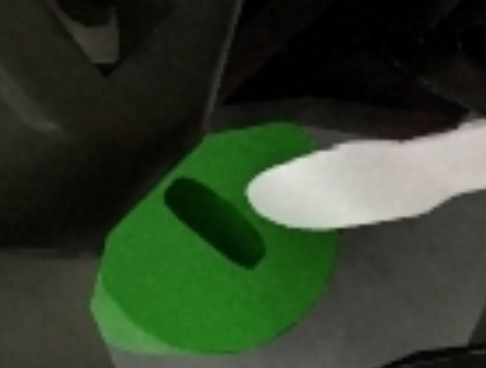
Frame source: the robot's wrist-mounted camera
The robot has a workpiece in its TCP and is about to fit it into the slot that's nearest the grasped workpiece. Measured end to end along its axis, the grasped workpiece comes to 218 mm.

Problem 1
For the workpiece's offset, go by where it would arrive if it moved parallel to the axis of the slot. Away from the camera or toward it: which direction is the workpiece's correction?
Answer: Toward the camera.
